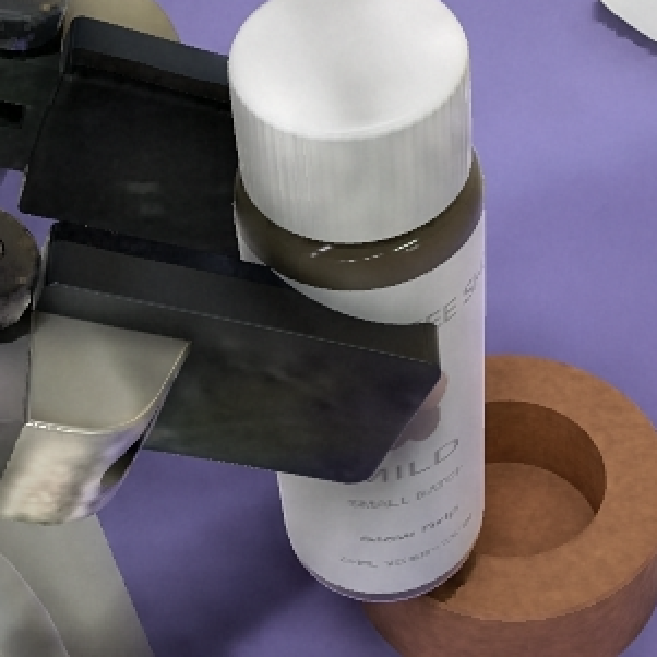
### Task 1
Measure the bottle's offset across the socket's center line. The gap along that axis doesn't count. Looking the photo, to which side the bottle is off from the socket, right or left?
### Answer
Left

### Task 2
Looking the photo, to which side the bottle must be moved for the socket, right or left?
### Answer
Right

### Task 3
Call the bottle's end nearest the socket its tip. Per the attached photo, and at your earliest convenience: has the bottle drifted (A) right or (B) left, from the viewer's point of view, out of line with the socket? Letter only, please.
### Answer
B

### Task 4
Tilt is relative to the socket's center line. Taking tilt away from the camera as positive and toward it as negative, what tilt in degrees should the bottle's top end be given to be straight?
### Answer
+4°

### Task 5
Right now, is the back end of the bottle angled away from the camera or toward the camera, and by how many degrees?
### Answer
Toward the camera, 4 degrees

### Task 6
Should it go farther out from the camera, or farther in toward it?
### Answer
Farther out from the camera, 12.1 mm.
